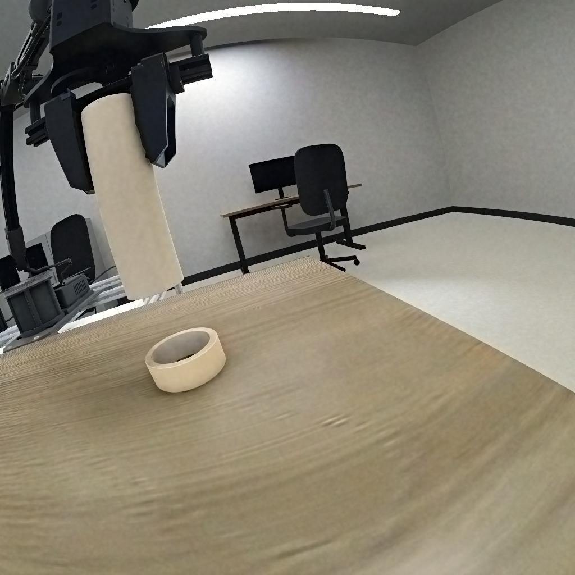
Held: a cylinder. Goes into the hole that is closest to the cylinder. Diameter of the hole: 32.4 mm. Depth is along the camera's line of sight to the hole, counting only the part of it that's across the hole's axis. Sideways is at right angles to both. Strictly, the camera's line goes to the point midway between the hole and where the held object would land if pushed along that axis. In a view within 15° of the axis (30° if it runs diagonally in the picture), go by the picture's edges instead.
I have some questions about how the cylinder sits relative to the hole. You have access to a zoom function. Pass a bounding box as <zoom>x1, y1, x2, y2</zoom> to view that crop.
<zoom>0, 60, 350, 410</zoom>
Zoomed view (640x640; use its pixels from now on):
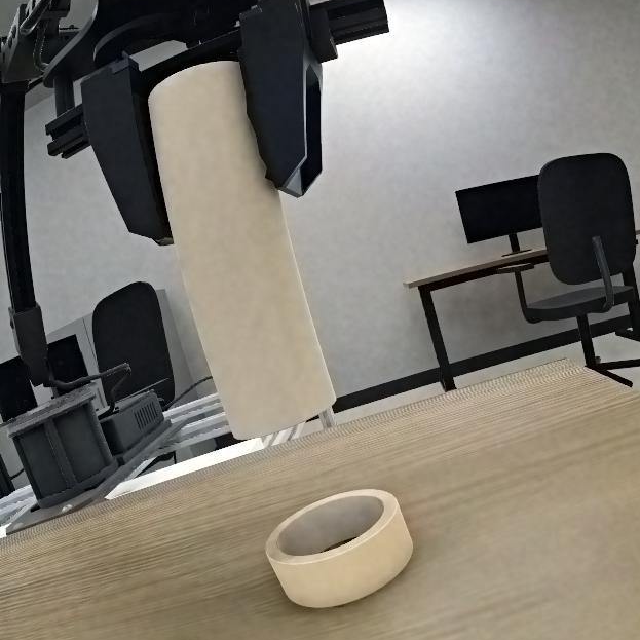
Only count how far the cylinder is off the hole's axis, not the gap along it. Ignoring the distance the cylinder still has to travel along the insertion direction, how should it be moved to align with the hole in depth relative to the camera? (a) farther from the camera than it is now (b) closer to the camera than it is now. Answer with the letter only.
a
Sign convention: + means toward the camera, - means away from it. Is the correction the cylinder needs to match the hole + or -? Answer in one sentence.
The correction is -.
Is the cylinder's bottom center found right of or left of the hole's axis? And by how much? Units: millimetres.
left, 1 mm
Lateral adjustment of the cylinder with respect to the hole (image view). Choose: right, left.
Right
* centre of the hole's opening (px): [329, 522]
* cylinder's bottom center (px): [284, 416]
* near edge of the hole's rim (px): [339, 545]
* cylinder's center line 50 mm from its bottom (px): [229, 229]
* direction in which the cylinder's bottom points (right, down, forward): [0.22, 0.92, 0.33]
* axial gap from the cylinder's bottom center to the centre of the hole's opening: 33 mm
